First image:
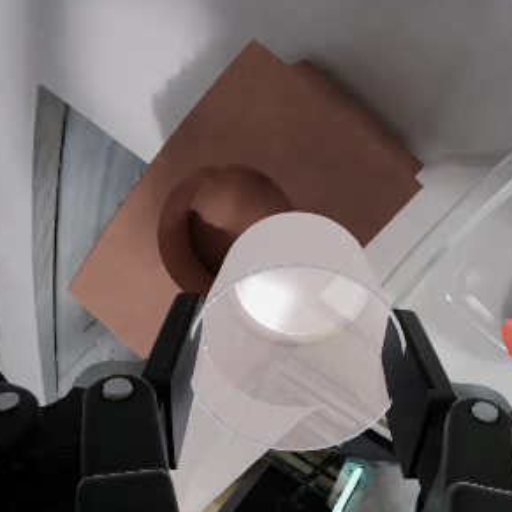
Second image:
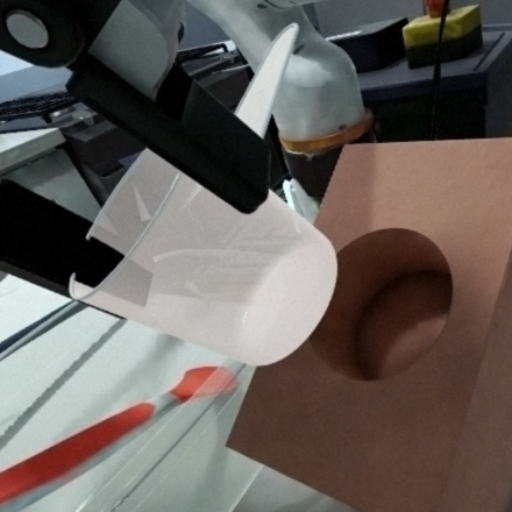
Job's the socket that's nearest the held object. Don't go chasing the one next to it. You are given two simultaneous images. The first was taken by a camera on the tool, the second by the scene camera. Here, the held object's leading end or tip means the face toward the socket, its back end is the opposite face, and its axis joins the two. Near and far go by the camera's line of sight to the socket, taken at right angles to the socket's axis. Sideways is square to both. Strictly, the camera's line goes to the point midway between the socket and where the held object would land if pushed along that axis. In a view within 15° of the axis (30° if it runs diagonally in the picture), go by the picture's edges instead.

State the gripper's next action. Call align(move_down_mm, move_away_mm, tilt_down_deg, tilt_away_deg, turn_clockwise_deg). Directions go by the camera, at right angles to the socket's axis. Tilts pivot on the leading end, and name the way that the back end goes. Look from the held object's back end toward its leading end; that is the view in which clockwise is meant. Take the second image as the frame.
align(-14.1, -22.3, -1, -13, 0)
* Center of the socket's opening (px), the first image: (225, 237)
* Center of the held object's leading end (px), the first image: (296, 280)
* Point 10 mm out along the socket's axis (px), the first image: (216, 242)
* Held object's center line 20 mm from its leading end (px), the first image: (296, 310)
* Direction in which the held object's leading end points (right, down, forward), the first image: [-0.05, -0.52, 0.85]
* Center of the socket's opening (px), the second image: (374, 300)
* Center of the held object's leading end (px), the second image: (287, 300)
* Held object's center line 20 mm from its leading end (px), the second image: (231, 266)
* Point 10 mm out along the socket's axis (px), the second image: (356, 286)
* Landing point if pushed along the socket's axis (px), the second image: (300, 307)
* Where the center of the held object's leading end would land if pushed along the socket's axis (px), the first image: (298, 276)
